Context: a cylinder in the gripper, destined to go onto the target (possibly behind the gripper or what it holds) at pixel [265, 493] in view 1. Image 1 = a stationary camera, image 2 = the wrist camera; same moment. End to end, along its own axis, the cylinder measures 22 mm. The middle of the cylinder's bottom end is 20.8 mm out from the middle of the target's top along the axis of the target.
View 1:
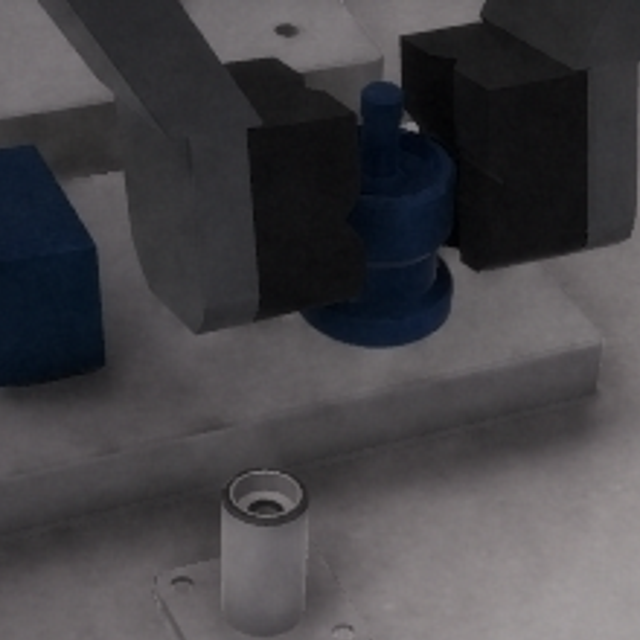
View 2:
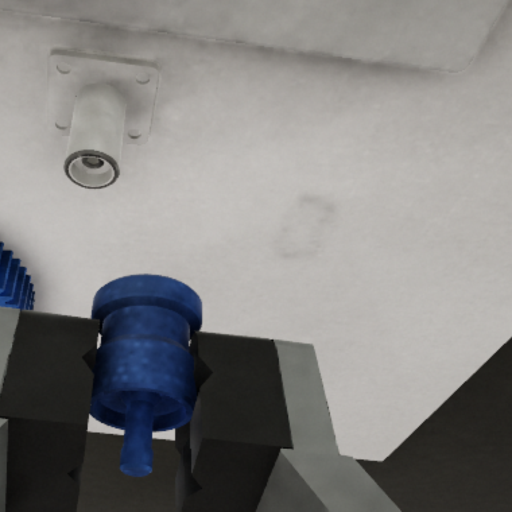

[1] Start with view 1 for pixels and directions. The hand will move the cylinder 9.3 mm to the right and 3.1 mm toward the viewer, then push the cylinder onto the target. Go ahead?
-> Not yet. That move goes the wrong way. Move the cylinder 9.3 mm to the left and 3.1 mm toward the viewer. Then guide it straight on.
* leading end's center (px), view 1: (373, 303)
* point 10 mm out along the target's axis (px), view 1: (267, 412)
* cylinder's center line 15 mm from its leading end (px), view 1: (381, 162)
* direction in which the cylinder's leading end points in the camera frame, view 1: [-0.13, 0.73, 0.67]
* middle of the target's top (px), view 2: (91, 172)
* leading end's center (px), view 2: (147, 302)
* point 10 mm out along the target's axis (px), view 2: (83, 224)
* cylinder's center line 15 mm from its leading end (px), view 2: (140, 411)
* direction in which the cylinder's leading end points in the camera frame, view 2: [0.05, -0.75, 0.66]
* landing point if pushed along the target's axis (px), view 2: (155, 184)
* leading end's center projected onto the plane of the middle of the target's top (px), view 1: (363, 476)
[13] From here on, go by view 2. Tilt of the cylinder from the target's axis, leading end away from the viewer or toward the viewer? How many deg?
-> 0°
